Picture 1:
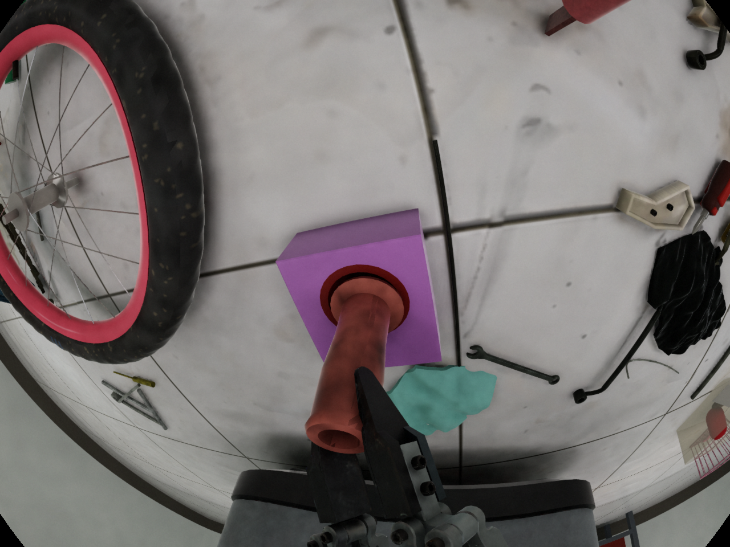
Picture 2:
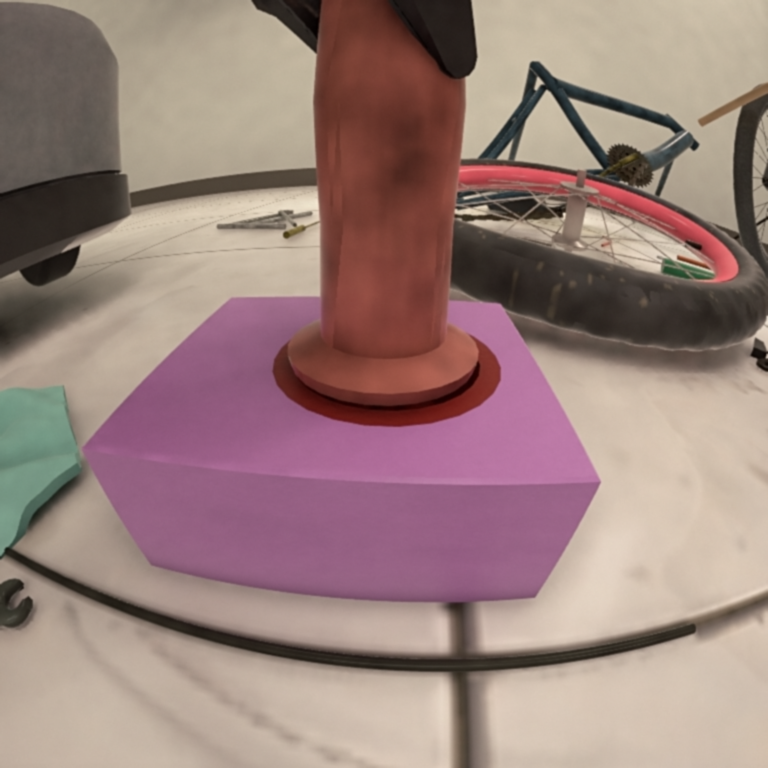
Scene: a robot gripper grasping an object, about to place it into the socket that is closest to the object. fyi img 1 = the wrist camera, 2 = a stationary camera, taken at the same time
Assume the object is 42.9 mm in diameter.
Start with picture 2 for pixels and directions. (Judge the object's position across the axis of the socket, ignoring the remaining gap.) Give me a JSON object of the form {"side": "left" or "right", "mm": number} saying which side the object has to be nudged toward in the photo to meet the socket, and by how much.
{"side": "right", "mm": 1.0}
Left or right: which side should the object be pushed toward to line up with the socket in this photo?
right
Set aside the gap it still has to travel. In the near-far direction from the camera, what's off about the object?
It's too near the camera.
